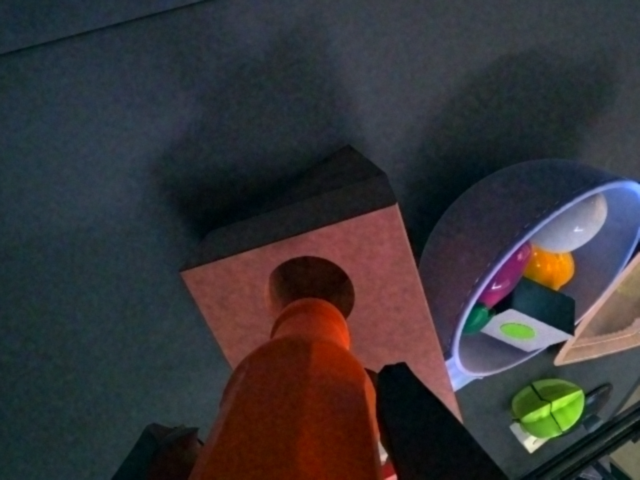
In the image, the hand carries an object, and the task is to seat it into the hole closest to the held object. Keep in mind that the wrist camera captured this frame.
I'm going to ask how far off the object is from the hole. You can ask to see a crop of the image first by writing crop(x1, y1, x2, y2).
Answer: crop(130, 120, 490, 480)
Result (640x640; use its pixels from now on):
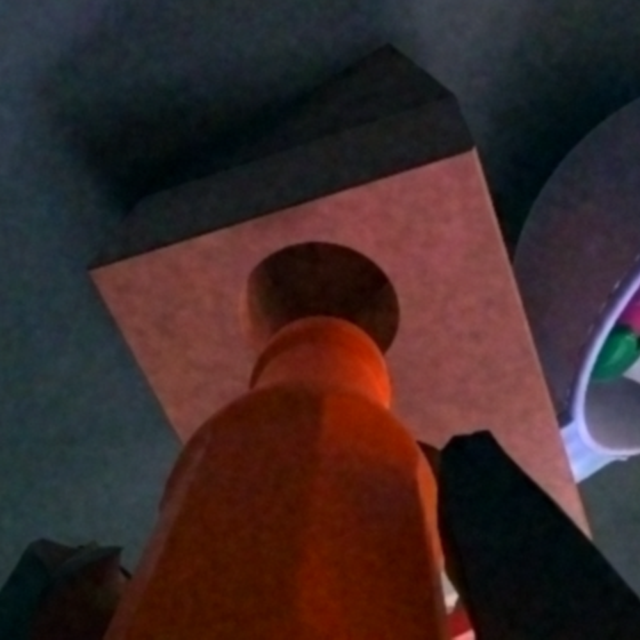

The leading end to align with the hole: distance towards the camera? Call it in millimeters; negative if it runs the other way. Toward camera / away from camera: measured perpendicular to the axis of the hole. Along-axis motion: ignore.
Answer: 1

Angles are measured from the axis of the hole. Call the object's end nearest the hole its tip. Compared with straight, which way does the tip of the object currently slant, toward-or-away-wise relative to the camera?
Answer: Away from the camera

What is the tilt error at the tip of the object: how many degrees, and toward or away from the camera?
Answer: 13° away from the camera
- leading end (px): (321, 376)
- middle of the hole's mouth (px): (318, 314)
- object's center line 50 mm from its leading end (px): (288, 606)
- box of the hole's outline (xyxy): [239, 242, 399, 380]
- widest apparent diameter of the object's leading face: 130 px
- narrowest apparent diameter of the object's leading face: 121 px
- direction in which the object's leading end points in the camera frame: [0.04, -0.18, 0.98]

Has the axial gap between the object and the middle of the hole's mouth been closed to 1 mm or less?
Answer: no
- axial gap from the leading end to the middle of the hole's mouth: 17 mm
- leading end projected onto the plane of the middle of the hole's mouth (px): (328, 318)
